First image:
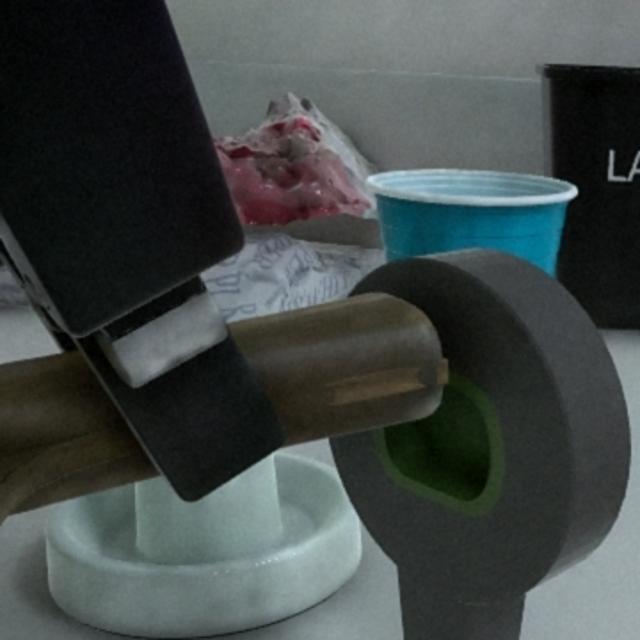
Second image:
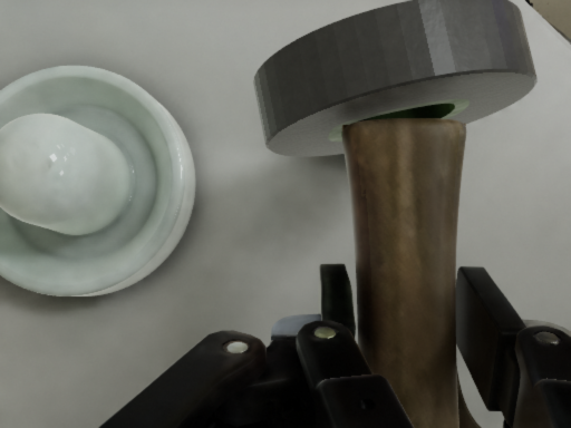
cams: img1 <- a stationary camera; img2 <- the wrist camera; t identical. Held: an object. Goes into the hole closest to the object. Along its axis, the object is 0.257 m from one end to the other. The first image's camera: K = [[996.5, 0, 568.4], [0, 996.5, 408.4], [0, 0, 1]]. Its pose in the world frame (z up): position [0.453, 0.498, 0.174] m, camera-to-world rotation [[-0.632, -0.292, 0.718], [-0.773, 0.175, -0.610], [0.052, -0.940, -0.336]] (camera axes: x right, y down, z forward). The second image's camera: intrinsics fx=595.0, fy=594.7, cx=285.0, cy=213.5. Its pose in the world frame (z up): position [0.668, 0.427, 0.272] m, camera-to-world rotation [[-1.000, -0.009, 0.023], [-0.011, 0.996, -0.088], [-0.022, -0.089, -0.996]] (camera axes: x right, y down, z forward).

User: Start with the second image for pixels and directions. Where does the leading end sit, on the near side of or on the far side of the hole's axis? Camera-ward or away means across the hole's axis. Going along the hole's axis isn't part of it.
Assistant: near side

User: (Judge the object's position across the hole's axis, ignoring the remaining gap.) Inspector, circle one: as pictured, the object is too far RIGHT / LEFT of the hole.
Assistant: Right

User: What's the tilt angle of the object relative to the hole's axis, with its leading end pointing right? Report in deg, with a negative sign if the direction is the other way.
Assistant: 11

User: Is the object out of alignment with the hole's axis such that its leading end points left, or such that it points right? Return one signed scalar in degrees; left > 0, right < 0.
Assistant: -11
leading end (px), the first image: (406,352)
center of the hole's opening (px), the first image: (434,437)
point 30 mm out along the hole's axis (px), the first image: (330,473)
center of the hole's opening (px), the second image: (396,121)
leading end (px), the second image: (402,125)
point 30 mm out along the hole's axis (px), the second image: (416,215)
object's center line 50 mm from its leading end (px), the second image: (406,306)
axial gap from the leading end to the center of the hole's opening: 5.7 mm
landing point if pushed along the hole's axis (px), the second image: (398,105)
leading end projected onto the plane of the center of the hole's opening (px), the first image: (425,348)

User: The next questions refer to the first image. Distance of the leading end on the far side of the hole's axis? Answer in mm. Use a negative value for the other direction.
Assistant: -6.4

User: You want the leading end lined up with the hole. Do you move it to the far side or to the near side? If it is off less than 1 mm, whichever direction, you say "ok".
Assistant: far side
